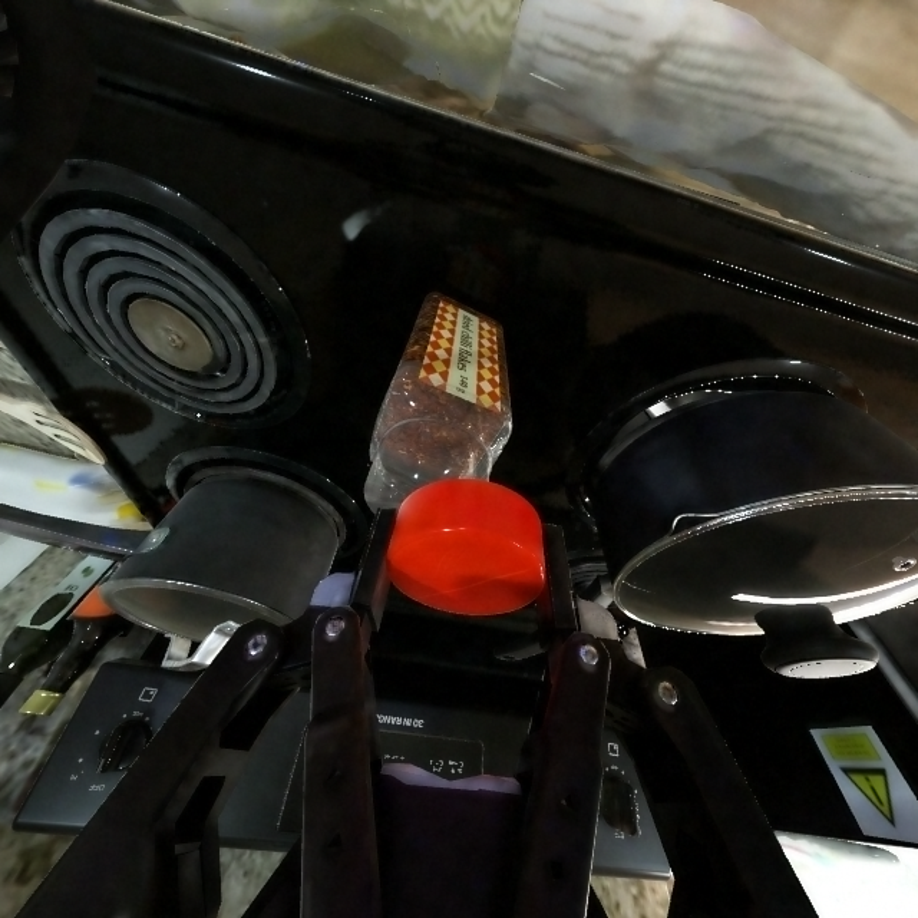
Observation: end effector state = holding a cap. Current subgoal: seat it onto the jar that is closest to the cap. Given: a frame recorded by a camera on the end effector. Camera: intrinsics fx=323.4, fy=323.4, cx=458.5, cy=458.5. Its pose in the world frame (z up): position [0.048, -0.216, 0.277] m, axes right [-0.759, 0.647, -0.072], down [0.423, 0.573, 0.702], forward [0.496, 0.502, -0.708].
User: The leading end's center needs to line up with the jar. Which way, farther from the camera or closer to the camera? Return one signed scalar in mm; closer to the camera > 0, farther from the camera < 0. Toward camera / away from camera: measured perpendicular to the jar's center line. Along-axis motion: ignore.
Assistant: 3.6
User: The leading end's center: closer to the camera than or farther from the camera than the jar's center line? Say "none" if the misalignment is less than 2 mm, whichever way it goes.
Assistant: Farther
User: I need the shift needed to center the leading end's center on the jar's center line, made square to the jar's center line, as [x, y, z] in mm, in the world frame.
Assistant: [9.6, -15.1, 0.0]
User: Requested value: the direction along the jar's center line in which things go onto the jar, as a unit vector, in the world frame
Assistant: [0.00, 0.00, -1.00]
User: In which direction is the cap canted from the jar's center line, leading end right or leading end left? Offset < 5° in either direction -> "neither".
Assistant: neither
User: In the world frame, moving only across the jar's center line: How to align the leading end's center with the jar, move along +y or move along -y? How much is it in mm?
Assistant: 15.1 mm -y
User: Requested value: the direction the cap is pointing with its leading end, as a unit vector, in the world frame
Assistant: [0.03, 0.07, -1.00]
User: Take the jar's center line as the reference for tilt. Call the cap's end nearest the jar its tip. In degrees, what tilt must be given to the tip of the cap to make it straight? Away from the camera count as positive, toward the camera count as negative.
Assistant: -3.9°
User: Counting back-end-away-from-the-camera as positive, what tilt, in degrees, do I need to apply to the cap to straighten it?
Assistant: 3.9 degrees
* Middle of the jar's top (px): (426, 503)
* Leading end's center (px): (468, 528)
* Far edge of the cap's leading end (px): (460, 566)
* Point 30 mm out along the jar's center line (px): (413, 575)
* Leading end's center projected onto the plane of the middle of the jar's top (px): (468, 513)
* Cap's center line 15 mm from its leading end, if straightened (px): (465, 564)
